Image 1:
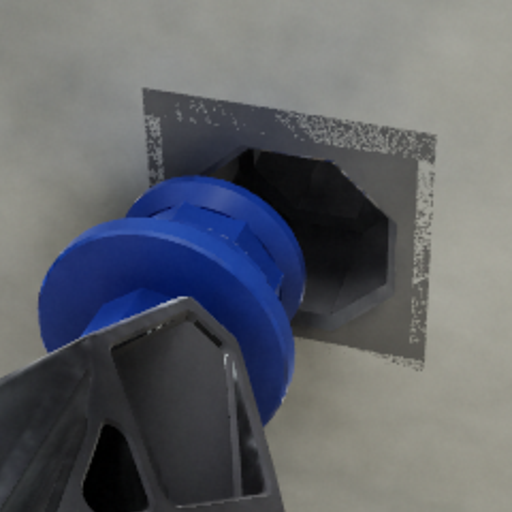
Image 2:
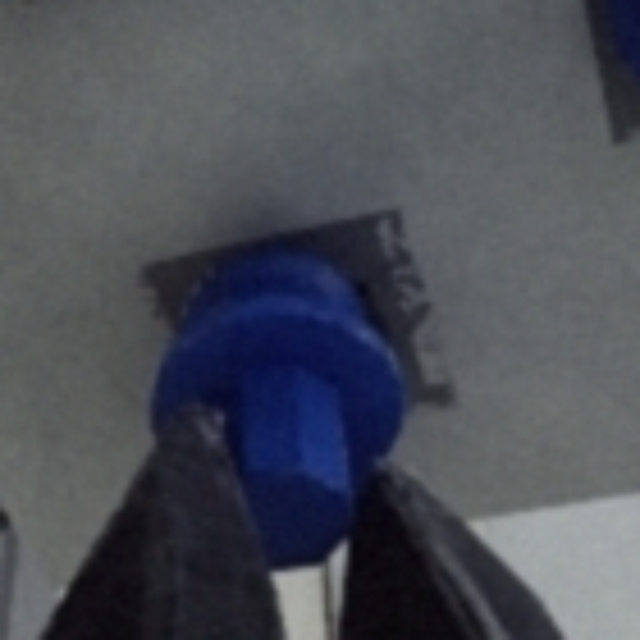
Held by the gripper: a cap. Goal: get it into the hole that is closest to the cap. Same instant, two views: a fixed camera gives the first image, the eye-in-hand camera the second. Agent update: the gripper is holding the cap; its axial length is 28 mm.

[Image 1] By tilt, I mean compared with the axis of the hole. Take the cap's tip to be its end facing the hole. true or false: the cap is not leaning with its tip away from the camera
false

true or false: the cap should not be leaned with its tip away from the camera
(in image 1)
true

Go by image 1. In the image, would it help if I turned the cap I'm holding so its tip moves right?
No

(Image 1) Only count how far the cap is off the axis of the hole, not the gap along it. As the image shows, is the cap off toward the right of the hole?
No

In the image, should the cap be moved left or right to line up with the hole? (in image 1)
Right

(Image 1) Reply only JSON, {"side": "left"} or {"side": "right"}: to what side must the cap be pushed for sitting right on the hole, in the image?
{"side": "right"}

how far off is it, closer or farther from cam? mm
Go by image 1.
farther, 2.3 mm
